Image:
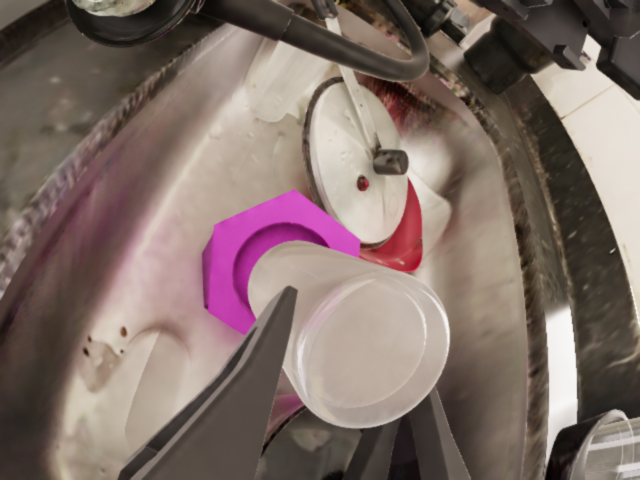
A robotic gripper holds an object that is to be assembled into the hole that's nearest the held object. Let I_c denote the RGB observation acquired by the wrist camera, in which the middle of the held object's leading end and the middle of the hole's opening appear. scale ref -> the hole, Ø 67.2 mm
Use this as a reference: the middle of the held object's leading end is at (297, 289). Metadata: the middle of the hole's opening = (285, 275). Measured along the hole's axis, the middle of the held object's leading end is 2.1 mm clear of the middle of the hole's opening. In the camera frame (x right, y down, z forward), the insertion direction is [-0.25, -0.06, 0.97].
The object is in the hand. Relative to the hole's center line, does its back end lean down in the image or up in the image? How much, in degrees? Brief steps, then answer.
Leading end at (297, 289)
50 mm back along its center line: (316, 310)
If it were straight, that would be at (315, 311)
The difference has a component of 0.5 px up in the image
At about 1.99 px/mm, that's 0.5 / 1.99 = 0.3 mm
Its back end leans asin(0.3 / 50) = 0° that way
=> 0 degrees

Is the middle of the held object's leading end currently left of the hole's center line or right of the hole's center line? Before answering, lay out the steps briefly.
Leading end at (297, 289), hole at (285, 275)
Gap along the axis ≈ 2.1 mm
Pushed straight in, it lands at (296, 289)
Its miss has a component of 10.6 px right
Scale that way ≈ 1.56 px/mm
Offset = 10.6 / 1.56 = 6.8 mm
=> right

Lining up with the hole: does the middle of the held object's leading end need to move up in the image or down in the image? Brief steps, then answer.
Leading end at (297, 289), hole at (285, 275)
Gap along the axis ≈ 2.1 mm
Pushed straight in, it lands at (296, 289)
Its miss has a component of 13.6 px down in the image
Scale that way ≈ 1.55 px/mm
Offset = 13.6 / 1.55 = 8.8 mm
=> up
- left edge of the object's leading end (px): (247, 291)
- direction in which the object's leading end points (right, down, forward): [-0.25, -0.05, 0.97]
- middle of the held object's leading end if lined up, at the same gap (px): (286, 276)
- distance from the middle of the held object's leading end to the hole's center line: 11.1 mm
